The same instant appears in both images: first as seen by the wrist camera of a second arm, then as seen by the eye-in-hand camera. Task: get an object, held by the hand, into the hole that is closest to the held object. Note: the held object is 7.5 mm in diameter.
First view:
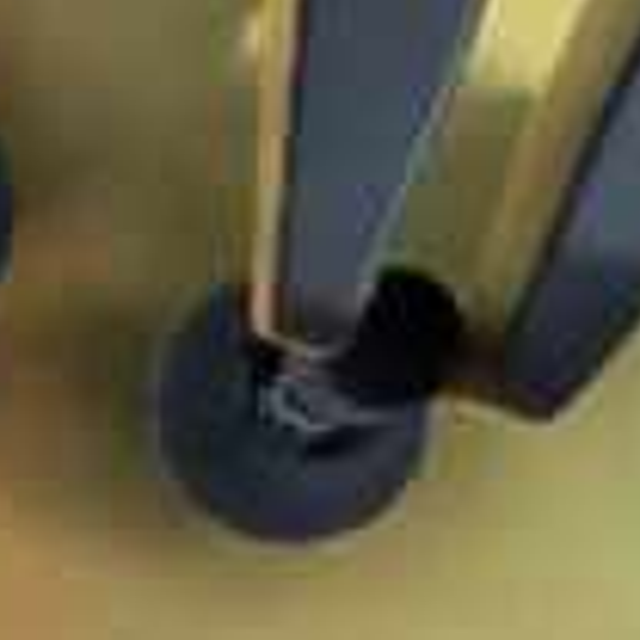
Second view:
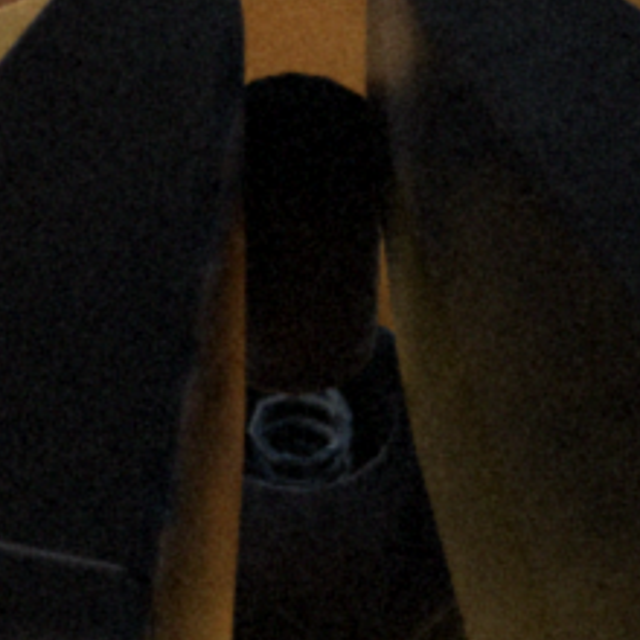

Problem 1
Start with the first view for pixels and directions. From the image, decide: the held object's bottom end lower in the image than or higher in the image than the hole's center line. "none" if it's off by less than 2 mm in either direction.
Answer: none

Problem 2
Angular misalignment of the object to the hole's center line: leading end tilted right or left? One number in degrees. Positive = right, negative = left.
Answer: 7

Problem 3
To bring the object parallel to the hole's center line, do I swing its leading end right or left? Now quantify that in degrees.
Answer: 7° left

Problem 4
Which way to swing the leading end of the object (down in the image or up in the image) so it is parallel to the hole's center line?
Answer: down
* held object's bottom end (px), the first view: [351, 358]
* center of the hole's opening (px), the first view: [320, 382]
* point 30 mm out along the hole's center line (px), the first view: [506, 242]
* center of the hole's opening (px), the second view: [299, 401]
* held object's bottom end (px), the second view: [291, 340]
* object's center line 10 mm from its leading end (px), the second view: [295, 169]
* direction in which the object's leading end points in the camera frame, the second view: [0.03, 0.85, 0.52]
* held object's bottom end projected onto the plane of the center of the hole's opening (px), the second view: [296, 408]
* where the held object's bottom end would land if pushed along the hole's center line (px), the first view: [325, 377]

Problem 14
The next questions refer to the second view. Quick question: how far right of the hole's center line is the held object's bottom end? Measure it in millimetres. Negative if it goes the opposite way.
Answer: 0

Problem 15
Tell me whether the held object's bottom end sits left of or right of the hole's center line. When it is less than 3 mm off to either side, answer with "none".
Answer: none
